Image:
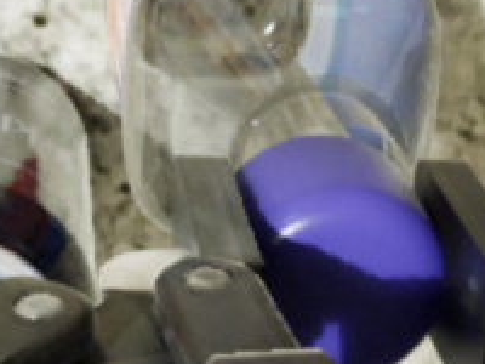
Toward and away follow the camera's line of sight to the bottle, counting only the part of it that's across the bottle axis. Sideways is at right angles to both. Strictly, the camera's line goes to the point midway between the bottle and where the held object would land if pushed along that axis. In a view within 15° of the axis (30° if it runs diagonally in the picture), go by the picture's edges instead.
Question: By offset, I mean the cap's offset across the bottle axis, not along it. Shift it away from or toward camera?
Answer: Away
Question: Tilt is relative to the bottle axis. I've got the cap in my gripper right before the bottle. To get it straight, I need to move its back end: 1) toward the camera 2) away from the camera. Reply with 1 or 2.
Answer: 1
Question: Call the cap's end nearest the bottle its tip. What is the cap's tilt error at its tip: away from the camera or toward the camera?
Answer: The tip is off by 3° toward the camera.
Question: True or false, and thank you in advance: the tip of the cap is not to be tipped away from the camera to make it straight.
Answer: False
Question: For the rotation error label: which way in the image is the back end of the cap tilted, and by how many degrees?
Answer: Left, 2°
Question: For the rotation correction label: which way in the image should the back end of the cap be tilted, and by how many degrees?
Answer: Right, 2°
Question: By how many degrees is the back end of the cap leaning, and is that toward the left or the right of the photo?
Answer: 2°, toward the left.
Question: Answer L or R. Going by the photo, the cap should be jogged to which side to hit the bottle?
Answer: R
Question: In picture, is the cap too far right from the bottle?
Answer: No
